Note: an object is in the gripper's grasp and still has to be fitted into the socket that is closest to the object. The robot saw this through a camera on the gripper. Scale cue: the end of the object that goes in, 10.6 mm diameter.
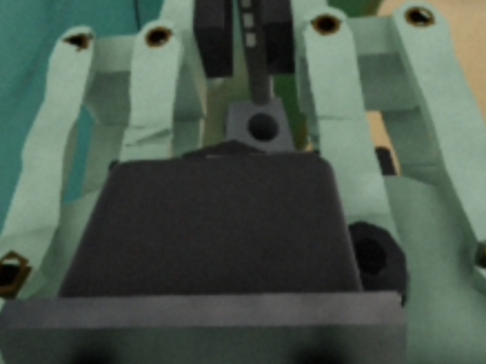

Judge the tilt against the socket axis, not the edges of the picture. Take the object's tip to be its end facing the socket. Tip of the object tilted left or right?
Right
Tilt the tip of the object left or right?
Left
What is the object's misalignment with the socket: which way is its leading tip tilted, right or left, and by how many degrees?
Right, 13 degrees
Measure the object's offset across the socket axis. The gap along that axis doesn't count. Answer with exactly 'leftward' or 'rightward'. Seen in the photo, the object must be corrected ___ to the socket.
rightward
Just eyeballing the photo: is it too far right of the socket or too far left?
It's too far left.
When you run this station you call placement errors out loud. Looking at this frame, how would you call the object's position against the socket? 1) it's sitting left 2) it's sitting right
1
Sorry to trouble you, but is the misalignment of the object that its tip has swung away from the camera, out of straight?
No
